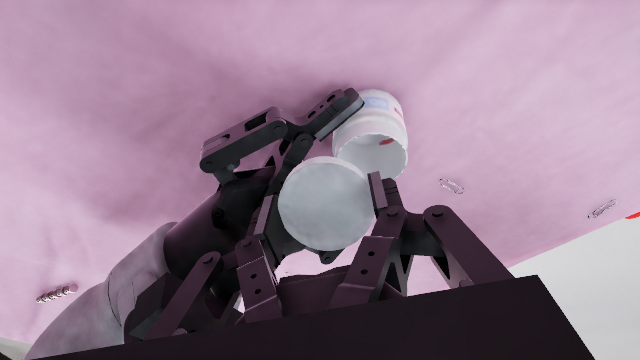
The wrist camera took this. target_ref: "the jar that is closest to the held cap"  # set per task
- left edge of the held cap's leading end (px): (281, 199)
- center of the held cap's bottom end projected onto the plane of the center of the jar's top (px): (328, 168)
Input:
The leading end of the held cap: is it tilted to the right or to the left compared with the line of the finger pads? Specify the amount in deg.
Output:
right, 0.6°
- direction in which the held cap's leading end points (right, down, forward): [0.09, -0.35, 0.93]
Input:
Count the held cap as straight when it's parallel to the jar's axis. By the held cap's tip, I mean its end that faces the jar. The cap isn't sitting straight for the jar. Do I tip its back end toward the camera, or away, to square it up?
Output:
Away
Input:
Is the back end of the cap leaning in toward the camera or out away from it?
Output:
toward
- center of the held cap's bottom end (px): (326, 199)
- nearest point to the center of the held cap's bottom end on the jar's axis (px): (372, 192)
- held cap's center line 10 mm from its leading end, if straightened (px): (326, 212)
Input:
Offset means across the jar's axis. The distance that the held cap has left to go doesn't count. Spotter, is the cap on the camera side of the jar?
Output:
No
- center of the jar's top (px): (370, 161)
